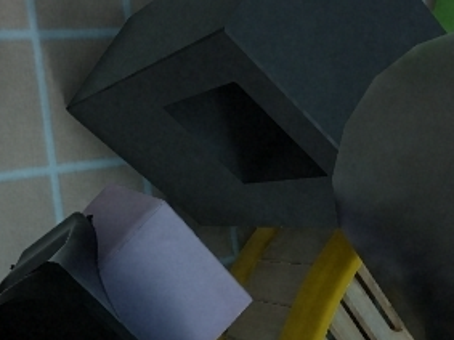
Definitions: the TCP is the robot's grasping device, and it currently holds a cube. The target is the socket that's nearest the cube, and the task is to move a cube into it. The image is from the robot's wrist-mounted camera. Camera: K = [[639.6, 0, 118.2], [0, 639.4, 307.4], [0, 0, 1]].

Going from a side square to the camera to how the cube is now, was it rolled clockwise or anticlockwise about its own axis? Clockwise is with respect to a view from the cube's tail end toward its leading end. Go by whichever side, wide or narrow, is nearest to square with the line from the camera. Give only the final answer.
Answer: Clockwise

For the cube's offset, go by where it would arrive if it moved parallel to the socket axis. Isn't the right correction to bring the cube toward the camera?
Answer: No

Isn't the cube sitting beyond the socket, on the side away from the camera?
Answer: No

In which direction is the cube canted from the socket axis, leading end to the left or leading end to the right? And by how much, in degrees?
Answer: Right, 9 degrees

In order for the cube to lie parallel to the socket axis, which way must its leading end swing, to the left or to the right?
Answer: Left

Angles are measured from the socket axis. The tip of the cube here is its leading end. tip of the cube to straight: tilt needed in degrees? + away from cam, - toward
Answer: +4°

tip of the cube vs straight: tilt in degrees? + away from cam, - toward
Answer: -4°
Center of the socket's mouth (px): (239, 139)
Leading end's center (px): (178, 235)
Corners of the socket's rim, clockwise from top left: (160, 107), (234, 80), (329, 176), (243, 183)
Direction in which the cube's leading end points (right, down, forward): [0.68, -0.74, 0.04]
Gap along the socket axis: 36.0 mm
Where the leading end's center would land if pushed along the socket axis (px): (251, 125)
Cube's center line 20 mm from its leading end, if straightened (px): (137, 299)
